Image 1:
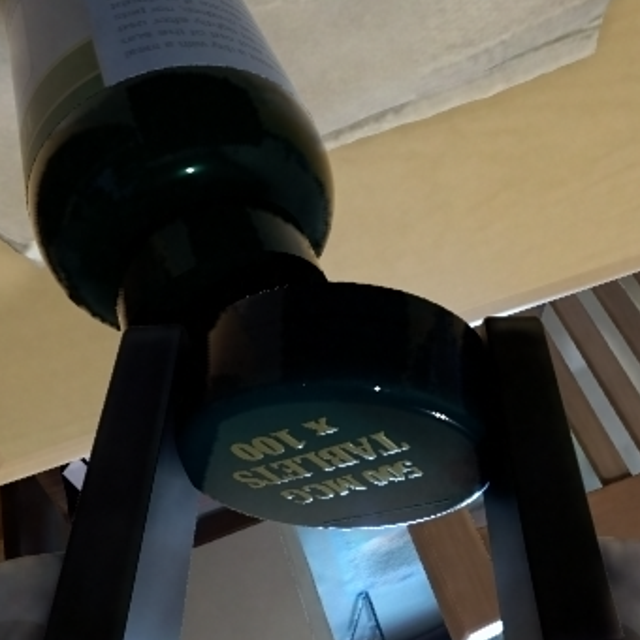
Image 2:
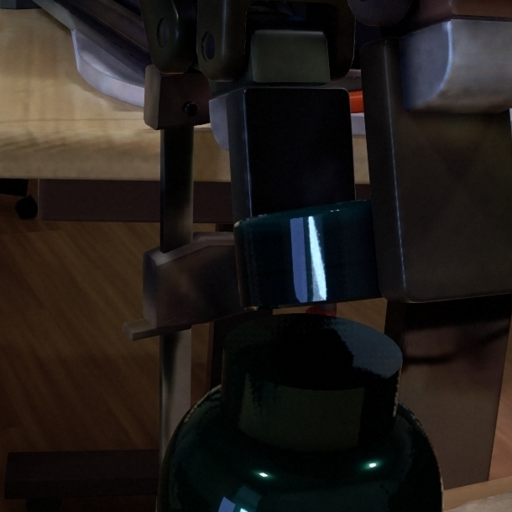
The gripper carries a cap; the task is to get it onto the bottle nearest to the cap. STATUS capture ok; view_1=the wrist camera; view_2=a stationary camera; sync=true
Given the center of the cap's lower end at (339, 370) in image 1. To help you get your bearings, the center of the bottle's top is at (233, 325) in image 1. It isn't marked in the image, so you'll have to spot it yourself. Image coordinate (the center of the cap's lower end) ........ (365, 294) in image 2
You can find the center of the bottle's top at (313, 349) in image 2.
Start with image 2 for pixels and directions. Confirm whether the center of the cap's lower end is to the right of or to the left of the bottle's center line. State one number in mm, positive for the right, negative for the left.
7.7
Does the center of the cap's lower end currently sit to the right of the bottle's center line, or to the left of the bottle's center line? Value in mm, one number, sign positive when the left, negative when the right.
-7.7
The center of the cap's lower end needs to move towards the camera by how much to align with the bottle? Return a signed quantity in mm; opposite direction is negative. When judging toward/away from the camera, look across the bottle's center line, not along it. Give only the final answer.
-8.2
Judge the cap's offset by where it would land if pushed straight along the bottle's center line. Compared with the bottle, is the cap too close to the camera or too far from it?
Too close
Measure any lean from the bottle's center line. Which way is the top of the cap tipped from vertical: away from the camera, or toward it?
away
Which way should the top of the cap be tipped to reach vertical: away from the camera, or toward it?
toward
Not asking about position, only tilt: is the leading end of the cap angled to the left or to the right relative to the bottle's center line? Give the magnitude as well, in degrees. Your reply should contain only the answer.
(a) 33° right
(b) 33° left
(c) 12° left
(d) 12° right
d
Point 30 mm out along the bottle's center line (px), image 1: (302, 521)
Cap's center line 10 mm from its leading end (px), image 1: (337, 441)
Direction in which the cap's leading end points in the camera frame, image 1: [0.02, -0.72, 0.69]
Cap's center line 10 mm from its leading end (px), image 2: (357, 232)
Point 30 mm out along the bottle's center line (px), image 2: (327, 180)
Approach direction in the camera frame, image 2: [-0.08, 0.95, 0.29]
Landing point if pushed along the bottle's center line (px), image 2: (357, 374)
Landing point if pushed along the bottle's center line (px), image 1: (304, 293)
